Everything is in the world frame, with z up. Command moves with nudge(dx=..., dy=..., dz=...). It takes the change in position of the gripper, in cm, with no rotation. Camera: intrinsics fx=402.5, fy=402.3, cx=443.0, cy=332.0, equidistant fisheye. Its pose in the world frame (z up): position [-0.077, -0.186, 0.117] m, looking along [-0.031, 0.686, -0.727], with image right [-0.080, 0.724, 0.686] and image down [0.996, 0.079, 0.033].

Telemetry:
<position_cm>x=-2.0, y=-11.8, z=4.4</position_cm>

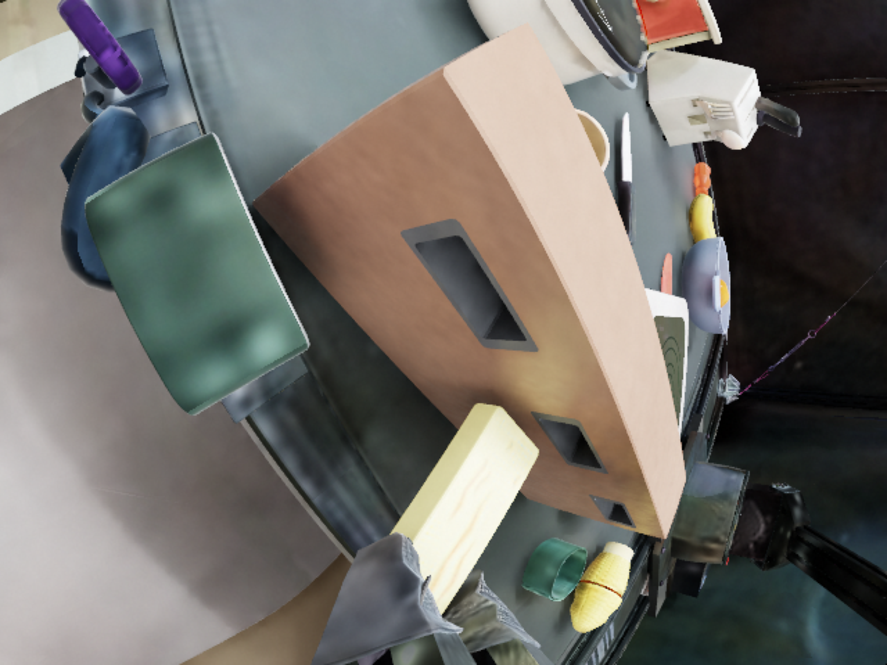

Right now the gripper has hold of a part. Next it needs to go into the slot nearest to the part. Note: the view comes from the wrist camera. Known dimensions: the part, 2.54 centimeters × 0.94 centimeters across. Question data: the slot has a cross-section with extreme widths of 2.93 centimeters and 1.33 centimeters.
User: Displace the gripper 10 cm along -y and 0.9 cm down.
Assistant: nudge(dx=0.0, dy=-10.0, dz=-0.9)
